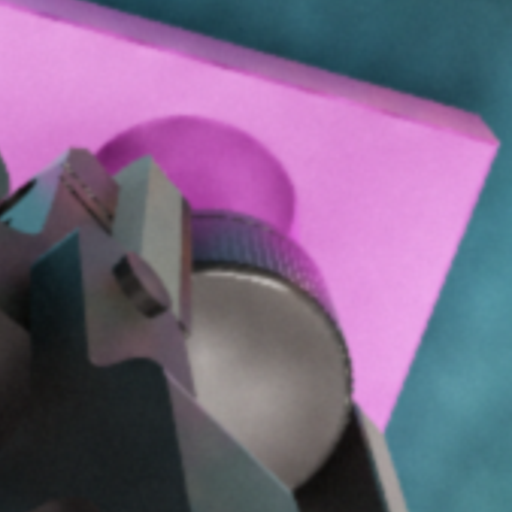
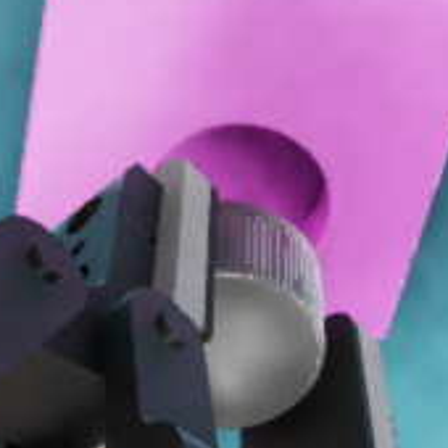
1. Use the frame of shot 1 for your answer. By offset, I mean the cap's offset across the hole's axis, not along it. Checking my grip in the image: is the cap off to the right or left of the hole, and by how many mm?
Right, 3 mm

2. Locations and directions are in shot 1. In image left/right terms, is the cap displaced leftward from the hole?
No

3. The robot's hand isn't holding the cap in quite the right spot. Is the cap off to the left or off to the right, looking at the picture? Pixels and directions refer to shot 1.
It's off to the right.

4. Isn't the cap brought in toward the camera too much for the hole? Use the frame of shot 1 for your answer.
No
